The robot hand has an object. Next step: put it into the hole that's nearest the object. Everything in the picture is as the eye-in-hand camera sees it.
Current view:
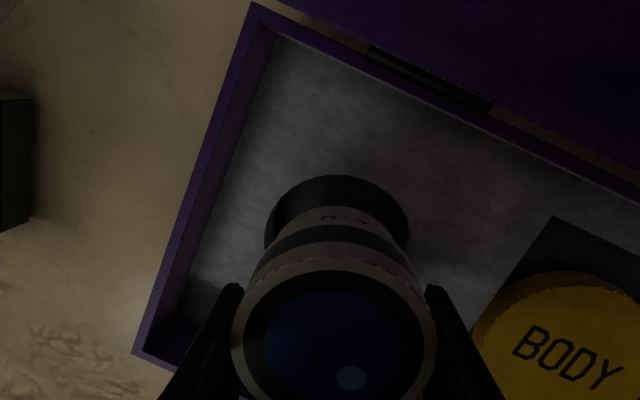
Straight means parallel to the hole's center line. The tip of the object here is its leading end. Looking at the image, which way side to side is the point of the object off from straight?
Left

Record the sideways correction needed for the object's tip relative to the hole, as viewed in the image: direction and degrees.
Right, 3.8°

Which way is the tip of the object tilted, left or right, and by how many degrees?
Left, 3.8 degrees

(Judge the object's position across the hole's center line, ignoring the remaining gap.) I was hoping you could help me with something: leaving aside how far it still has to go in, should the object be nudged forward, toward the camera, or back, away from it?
forward

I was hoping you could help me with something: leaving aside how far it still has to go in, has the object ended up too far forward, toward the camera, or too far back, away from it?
back

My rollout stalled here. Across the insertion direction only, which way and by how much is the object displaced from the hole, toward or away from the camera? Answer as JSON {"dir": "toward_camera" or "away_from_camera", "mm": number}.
{"dir": "away_from_camera", "mm": 5.7}
